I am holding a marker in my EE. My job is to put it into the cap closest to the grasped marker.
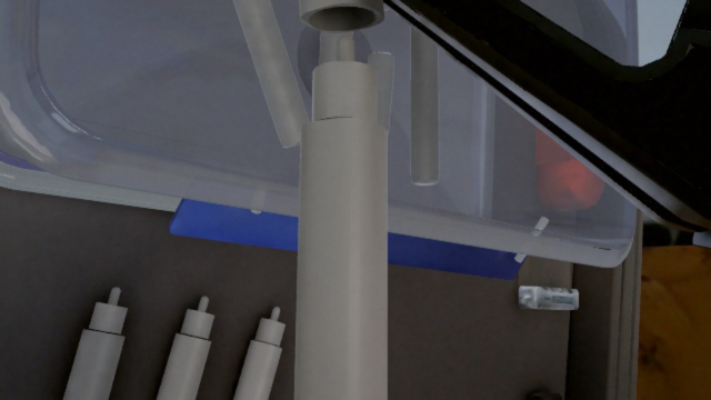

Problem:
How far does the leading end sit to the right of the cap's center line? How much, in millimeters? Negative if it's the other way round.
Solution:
0

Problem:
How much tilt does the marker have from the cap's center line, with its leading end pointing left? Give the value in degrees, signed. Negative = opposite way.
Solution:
-4

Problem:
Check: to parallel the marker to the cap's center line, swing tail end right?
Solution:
Yes

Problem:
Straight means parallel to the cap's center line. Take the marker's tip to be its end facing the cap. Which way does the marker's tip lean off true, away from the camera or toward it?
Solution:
Away
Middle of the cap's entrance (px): (342, 19)
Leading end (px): (345, 36)
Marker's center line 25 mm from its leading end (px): (343, 188)
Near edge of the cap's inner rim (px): (341, 6)
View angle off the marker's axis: 66 deg
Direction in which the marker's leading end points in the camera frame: [0.01, -0.99, 0.16]
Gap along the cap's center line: 3 mm
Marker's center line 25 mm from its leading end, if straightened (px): (353, 189)
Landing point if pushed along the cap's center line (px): (344, 18)
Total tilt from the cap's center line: 7 deg
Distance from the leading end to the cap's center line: 0 mm
